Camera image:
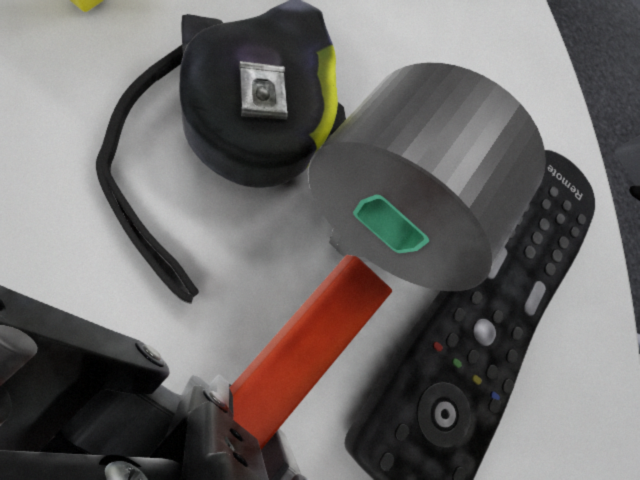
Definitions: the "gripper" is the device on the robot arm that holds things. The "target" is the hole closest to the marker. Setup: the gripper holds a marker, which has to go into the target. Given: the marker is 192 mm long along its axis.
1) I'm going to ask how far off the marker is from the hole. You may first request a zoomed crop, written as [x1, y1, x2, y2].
[180, 140, 520, 480]
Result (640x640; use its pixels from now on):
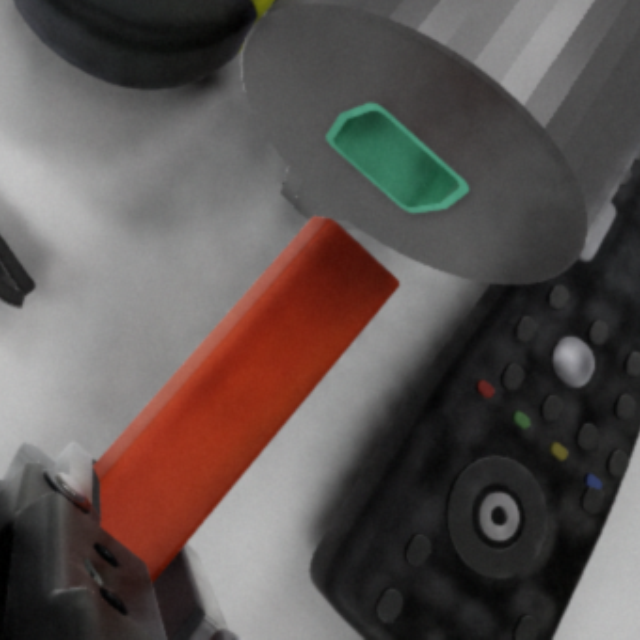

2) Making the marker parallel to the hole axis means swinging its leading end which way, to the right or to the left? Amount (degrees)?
4° left

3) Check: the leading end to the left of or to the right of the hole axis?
right

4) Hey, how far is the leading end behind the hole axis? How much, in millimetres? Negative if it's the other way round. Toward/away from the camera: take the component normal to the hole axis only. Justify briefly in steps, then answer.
Leading end at (353, 251), hole at (392, 162)
Gap along the axis ≈ 18.0 mm
Pushed straight in, it lands at (403, 181)
Its miss has a component of 10.2 px away from the viewer
Scale that way ≈ 2.48 px/mm
Offset = 10.2 / 2.48 = 4.1 mm
=> 4.1

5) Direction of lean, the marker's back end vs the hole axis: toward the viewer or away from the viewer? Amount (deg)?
9° away

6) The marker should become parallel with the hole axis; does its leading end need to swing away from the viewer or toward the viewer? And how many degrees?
9° away
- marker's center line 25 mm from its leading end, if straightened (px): (275, 359)
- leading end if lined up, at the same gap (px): (341, 232)
